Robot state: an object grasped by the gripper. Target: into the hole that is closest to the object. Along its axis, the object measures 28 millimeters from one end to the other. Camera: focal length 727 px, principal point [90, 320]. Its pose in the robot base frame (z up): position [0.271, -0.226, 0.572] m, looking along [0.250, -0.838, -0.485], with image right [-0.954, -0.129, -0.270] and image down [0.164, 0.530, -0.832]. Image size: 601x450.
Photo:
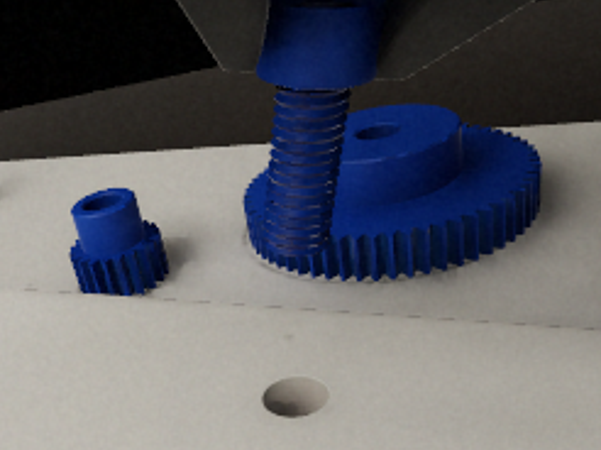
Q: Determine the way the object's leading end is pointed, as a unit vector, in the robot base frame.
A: [0.23, 0.00, -0.97]
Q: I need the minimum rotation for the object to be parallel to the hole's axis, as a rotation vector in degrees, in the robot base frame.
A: [0, 14, 0]
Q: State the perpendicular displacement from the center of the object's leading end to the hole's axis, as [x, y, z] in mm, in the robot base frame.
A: [3.0, 0.2, 0.0]
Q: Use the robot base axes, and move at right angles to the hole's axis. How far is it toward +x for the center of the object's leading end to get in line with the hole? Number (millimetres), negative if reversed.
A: 3.0
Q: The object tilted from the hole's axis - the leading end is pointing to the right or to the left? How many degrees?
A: Left, 14°
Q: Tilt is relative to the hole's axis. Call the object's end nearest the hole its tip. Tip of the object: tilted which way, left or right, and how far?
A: 14° to the left
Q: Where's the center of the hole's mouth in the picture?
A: [295, 395]
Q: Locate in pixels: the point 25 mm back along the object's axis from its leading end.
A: [320, 30]
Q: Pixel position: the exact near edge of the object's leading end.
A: [297, 257]
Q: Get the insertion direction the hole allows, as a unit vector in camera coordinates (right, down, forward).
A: [0.27, 0.83, 0.48]
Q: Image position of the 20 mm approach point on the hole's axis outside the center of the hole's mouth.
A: [274, 273]
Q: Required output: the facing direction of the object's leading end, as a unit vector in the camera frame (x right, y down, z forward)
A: [0.04, 0.85, 0.53]
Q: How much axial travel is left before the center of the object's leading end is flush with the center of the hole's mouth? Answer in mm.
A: 23.9 mm
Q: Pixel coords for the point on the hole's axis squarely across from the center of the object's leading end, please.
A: [269, 247]
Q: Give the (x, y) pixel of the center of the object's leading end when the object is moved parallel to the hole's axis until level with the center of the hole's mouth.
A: [317, 391]
